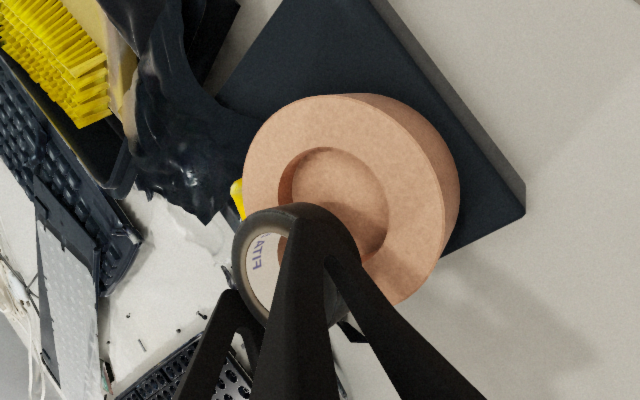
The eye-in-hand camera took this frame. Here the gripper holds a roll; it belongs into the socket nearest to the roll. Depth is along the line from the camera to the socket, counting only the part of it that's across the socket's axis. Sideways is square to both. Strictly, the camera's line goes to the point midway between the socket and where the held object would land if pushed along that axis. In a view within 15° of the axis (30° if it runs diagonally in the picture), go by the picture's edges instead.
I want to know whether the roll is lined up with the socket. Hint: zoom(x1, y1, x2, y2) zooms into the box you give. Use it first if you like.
zoom(110, 0, 490, 380)
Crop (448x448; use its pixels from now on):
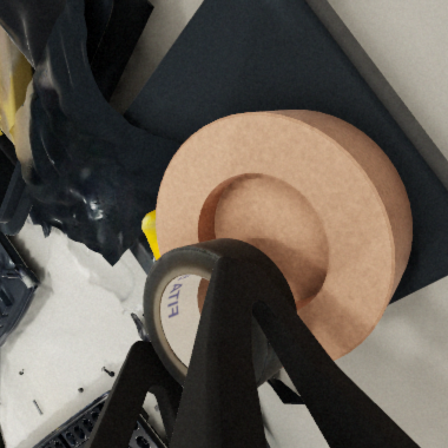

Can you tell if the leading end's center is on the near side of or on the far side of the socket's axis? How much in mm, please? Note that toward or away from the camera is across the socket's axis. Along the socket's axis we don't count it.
far side, 16.2 mm

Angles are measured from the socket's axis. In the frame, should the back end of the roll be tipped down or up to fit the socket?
down

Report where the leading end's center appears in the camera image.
[231, 313]

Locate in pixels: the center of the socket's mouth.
[256, 250]

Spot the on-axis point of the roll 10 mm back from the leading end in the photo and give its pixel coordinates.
[213, 323]

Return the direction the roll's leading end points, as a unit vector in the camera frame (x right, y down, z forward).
[0.57, -0.17, 0.81]

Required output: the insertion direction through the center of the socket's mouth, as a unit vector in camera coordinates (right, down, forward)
[0.49, -0.28, 0.82]

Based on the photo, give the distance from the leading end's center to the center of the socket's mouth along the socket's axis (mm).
10.6 mm

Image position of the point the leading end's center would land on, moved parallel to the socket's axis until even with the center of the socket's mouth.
[247, 300]

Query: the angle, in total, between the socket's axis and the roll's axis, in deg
8°
